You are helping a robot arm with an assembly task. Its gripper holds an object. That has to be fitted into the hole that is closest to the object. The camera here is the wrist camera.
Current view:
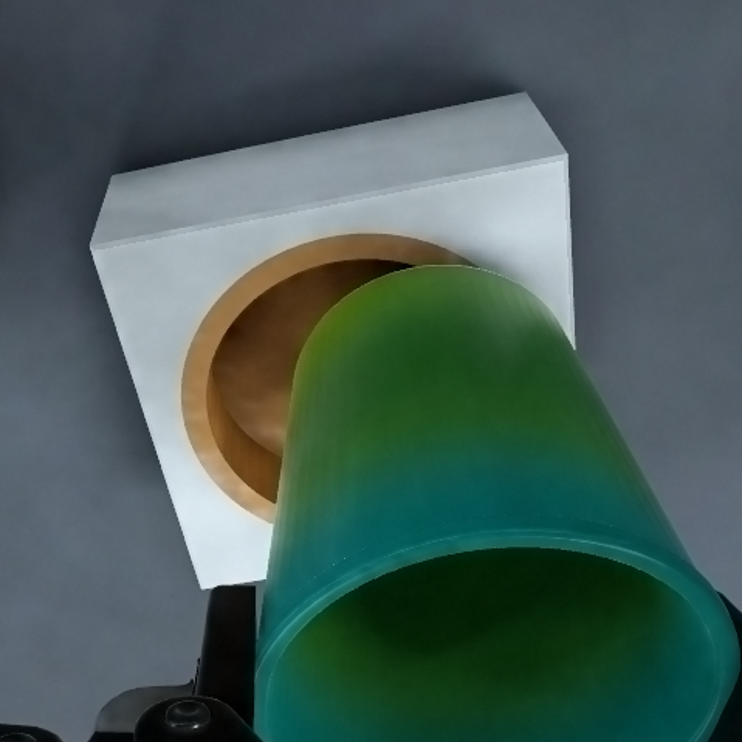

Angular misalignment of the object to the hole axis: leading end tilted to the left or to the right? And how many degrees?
2° right
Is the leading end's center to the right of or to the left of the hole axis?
right
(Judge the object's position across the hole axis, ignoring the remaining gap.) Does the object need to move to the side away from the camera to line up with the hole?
Yes
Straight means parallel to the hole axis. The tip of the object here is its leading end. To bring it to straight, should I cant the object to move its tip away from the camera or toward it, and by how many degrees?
Tip away from the camera, 5°
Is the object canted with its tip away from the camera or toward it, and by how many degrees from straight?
Tip toward the camera, 5°
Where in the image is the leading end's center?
(430, 381)
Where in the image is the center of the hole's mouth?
(359, 402)
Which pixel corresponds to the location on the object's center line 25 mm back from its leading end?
(445, 466)
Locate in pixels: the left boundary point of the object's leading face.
(297, 405)
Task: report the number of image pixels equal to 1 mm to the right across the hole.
5.1
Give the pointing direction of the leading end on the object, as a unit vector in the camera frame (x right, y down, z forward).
[-0.01, -0.66, 0.75]
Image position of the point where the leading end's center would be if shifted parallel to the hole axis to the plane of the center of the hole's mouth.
(428, 374)
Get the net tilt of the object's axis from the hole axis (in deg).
5
